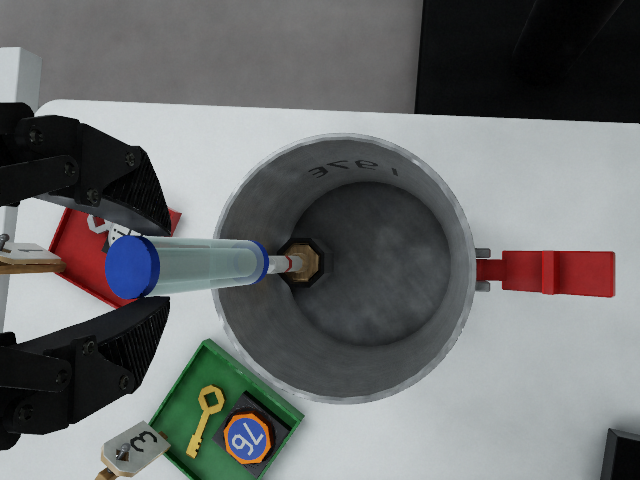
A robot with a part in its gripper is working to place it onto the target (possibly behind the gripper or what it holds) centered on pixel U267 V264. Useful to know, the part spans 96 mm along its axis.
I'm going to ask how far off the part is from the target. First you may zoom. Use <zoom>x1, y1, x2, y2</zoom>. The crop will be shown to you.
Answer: <zoom>190, 210, 290, 310</zoom>
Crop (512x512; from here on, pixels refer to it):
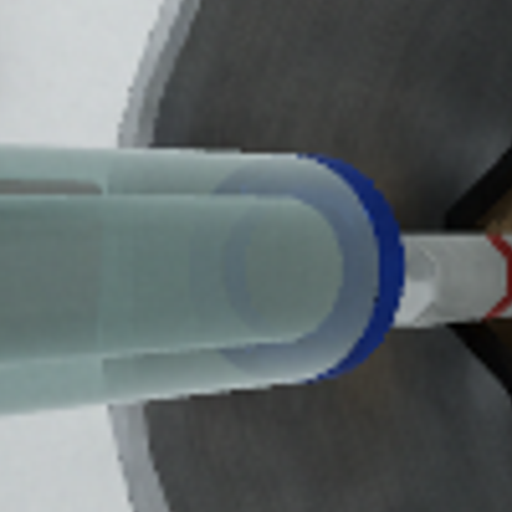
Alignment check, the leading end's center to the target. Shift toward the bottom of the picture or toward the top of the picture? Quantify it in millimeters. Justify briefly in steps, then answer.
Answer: Leading end at (309, 267), target at (394, 280)
Gap along the axis ≈ 14.2 mm
Pushed straight on, it lands at (350, 266)
Its miss has a component of 16.0 px toward the top of the picture
Scale that way ≈ 7.7 px/mm
Offset = 16.0 / 7.7 = 2.1 mm
Final answer: Down, 2.1 mm
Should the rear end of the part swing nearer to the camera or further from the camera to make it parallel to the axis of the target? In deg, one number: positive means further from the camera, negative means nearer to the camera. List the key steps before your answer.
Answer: If it were straight, the part would be seen about 22° from end-on
It's seen about 33° from end-on
Its rear end leans 33 - 22 = 11° further from the camera, so its leading end points nearer to the camera
Final answer: -11
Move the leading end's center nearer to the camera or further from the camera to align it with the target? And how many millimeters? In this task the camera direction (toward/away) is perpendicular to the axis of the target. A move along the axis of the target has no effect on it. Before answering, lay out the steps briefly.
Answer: Leading end at (309, 267), target at (394, 280)
Gap along the axis ≈ 14.2 mm
Pushed straight on, it lands at (350, 266)
Its miss has a component of 43.1 px further from the camera
Scale that way ≈ 7.27 px/mm
Offset = 43.1 / 7.27 = 5.9 mm
Final answer: Nearer, 5.9 mm
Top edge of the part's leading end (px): (305, 154)
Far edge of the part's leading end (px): (215, 271)
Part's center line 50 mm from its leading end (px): (40, 278)
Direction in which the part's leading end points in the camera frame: [0.41, 0.02, 0.91]
